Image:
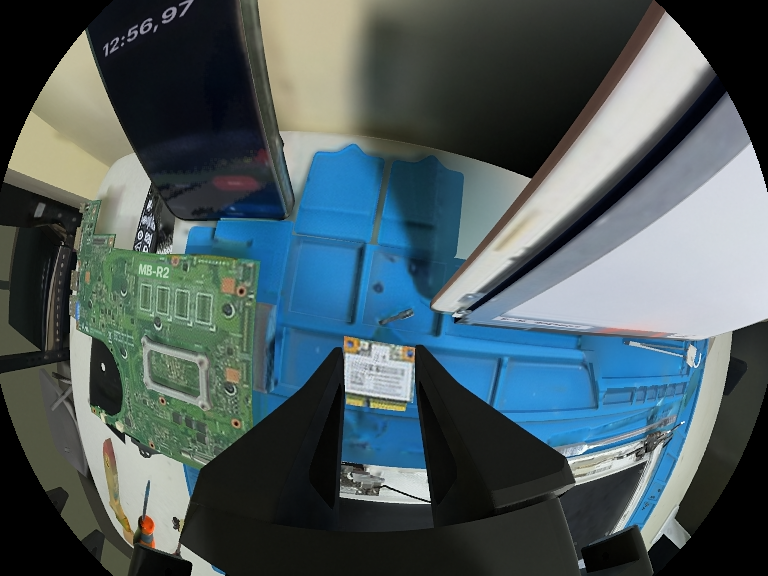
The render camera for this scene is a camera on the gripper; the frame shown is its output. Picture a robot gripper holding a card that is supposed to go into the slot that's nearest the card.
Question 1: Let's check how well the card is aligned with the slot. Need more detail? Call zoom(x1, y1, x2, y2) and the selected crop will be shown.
zoom(140, 126, 590, 576)
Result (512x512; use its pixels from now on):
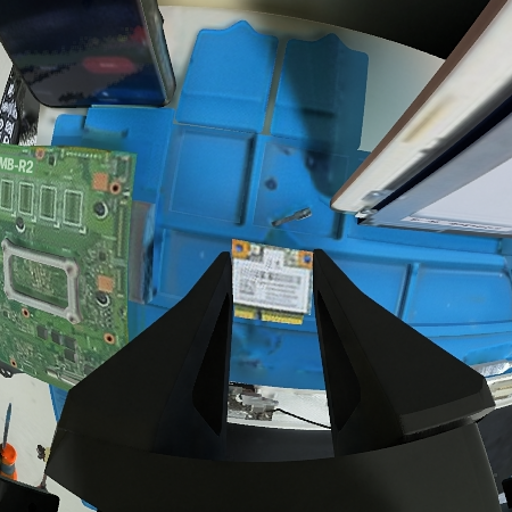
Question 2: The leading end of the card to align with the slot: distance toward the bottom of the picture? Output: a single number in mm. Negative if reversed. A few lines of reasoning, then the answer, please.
Leading end at [270, 282], slot at [285, 284]
Gap along the axis ≈ 11.4 mm
Pushed straight in, it lands at [271, 275]
Its miss has a component of 9.8 px toward the top of the picture
Scale that way ≈ 2.29 px/mm
Offset = 9.8 / 2.29 = 4.3 mm
So: +4.3
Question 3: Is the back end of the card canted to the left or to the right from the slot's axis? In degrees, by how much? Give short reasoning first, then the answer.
Leading end at [270, 282]
10 mm back along its center line: [270, 285]
If it were straight, that would be at [270, 289]
The difference has a component of 0.1 px to the left
At about 2.88 px/mm, that's 0.1 / 2.88 = 0.0 mm
Its back end leans asin(0.0 / 10) = 0° that way
So: 0°
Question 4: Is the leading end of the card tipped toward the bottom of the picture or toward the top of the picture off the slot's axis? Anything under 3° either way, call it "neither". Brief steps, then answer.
Leading end at [270, 282]
10 mm back along its center line: [270, 285]
If it were straight, that would be at [270, 289]
The difference has a component of 4.3 px toward the top of the picture
At about 2.71 px/mm, that's 4.3 / 2.71 = 1.6 mm
Its back end leans asin(1.6 / 10) = 9° that way, so its leading end points toward the bottom of the picture
So: Down
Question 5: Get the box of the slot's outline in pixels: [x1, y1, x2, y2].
[156, 228, 411, 326]
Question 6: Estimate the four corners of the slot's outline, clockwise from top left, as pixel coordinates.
[163, 228], [411, 263], [397, 326], [156, 294]
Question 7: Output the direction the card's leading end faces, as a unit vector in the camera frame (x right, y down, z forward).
[-0.01, 0.21, 0.98]
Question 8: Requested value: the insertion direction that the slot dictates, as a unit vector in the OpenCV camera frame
[-0.01, 0.05, 1.00]
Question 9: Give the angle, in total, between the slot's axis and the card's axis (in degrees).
9°
